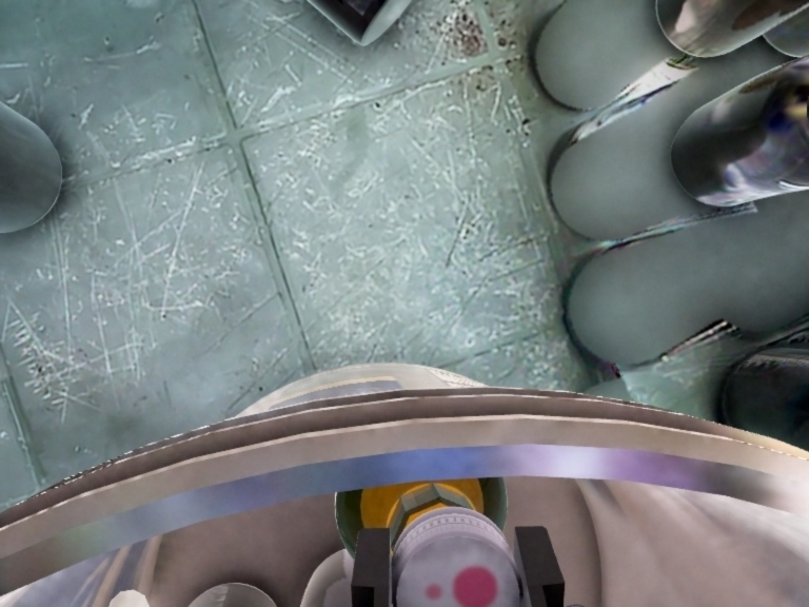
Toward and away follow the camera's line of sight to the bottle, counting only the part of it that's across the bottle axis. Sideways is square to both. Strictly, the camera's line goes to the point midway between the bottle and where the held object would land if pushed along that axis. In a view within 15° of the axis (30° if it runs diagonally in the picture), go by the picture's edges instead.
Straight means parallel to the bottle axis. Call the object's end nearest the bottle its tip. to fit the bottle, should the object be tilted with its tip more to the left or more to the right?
left
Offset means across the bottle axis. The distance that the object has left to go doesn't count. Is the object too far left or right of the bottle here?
right
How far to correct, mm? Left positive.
0.6 mm
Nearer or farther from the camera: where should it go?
nearer
